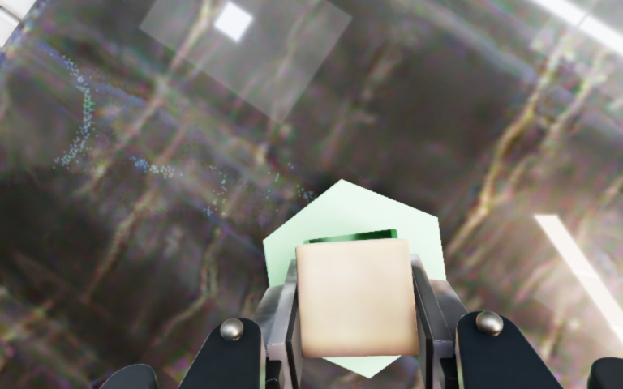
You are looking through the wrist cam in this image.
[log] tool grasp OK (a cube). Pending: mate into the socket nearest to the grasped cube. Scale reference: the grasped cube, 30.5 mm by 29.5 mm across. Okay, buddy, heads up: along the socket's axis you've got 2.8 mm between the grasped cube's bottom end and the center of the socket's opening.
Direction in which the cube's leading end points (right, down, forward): [0.12, 0.11, 0.99]
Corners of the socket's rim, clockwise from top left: [302, 240], [396, 228], [409, 319], [315, 329]
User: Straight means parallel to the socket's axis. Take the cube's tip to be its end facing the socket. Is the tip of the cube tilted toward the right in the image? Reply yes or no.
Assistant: yes
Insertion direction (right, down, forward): [0.09, -0.03, 1.00]
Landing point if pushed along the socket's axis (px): [354, 280]
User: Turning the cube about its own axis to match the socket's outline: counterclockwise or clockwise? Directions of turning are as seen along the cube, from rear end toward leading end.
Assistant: Counterclockwise
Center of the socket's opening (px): [355, 279]
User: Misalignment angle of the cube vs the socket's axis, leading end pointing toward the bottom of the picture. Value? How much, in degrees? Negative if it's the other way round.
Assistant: 8
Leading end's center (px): [355, 282]
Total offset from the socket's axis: 0.4 mm
